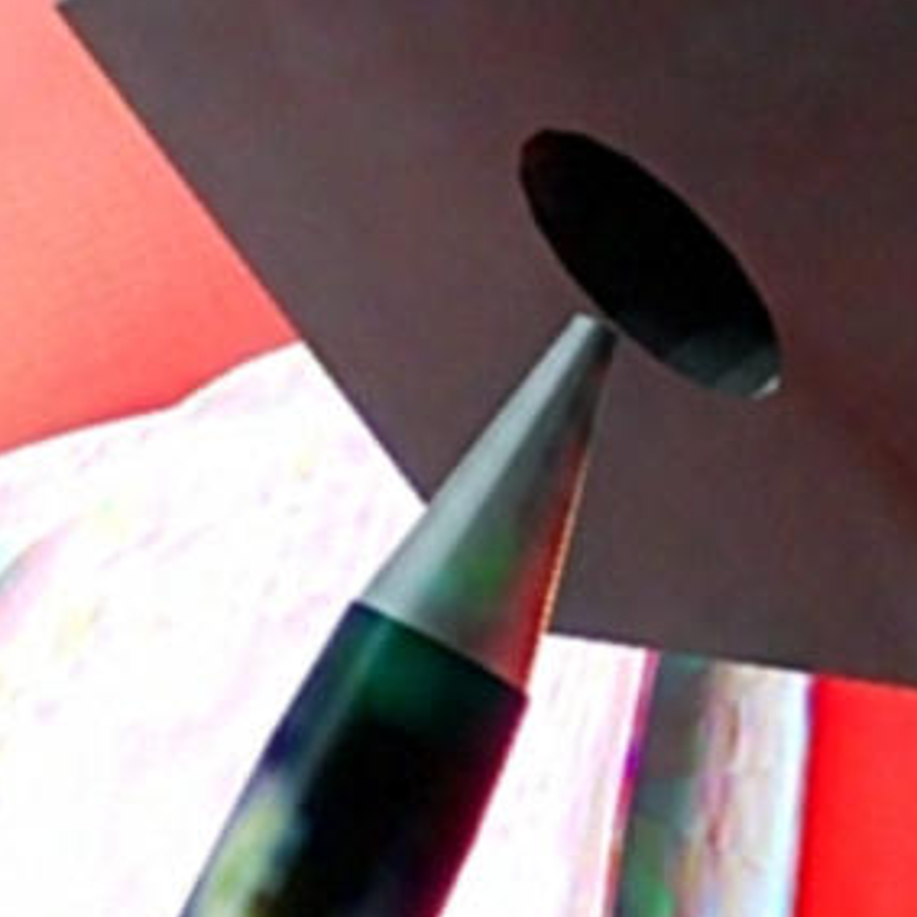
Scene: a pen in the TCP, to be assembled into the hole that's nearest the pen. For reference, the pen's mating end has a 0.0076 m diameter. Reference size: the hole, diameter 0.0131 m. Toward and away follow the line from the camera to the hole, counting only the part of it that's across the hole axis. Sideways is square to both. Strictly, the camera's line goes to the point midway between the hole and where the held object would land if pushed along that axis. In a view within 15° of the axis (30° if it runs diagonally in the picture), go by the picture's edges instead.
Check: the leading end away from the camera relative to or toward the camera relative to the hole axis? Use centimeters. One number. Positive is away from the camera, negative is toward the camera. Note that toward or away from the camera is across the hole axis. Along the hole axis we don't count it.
-0.2
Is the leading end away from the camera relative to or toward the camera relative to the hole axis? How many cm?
Toward, 0.2 cm
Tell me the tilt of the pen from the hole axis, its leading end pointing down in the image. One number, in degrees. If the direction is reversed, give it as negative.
-22.5
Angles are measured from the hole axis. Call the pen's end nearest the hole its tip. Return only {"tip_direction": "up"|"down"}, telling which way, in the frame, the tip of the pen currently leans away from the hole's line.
{"tip_direction": "up"}
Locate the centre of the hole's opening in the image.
[645, 263]
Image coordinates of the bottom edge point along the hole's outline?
[769, 394]
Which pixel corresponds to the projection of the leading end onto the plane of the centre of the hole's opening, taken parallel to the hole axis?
[673, 264]
